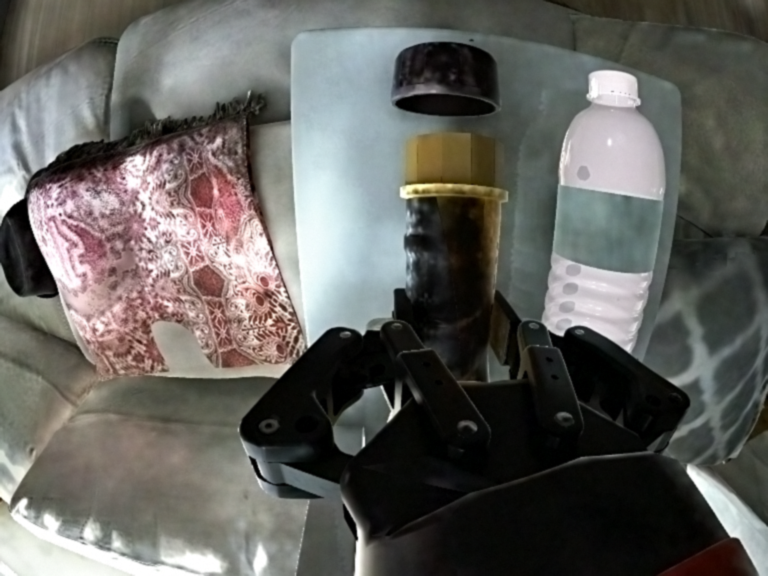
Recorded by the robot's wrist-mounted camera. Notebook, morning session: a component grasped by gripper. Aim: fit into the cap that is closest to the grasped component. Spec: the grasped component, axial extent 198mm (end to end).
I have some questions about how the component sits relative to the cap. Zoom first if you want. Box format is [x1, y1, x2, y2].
[260, 50, 630, 420]
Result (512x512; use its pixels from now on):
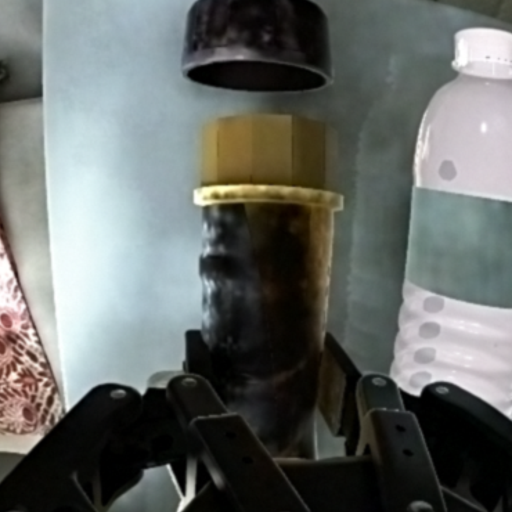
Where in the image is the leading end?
(269, 130)
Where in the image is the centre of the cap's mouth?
(256, 78)
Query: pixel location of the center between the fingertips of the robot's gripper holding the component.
(256, 353)
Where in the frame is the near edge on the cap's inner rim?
(256, 60)
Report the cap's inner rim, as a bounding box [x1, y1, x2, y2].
[188, 60, 325, 91]
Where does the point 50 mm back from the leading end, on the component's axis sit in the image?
(266, 277)
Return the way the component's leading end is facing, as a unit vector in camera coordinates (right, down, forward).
[0.02, -0.98, -0.19]
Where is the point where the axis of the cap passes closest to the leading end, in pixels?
(255, 130)
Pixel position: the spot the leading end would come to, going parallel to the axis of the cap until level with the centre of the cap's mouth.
(271, 78)
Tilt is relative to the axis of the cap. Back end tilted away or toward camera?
toward
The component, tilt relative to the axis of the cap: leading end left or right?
Left
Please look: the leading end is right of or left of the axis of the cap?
Right
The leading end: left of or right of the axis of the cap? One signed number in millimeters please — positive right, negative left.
4.8
